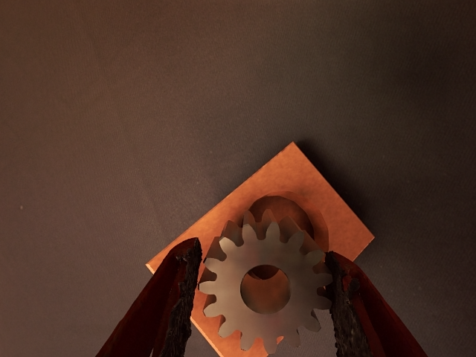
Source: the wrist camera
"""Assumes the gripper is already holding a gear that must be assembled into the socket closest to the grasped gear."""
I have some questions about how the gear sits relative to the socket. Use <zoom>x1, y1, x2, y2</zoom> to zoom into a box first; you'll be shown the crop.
<zoom>80, 77, 360, 357</zoom>
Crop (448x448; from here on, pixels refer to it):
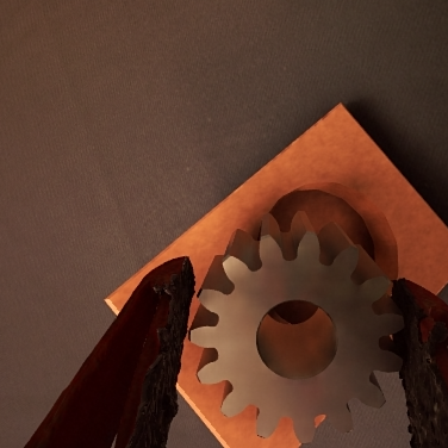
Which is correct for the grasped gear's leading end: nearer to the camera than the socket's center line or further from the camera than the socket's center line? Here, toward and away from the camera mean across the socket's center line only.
Nearer
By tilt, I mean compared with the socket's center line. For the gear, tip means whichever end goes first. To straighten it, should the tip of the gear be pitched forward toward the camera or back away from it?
The tip should be pitched forward toward the camera.
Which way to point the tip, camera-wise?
Toward the camera.
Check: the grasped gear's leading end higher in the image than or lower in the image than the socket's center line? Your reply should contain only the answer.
Lower
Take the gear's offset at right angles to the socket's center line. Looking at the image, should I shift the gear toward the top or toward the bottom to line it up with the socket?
Shift it toward the top of the image.
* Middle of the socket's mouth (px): [328, 256]
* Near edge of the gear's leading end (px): [207, 278]
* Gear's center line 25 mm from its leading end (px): [296, 339]
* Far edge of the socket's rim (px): [398, 266]
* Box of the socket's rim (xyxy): [254, 182, 397, 336]
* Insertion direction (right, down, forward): [-0.19, 0.20, 0.96]
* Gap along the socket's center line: 11.4 mm
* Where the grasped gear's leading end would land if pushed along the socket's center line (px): [279, 290]
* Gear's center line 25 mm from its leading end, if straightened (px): [324, 305]
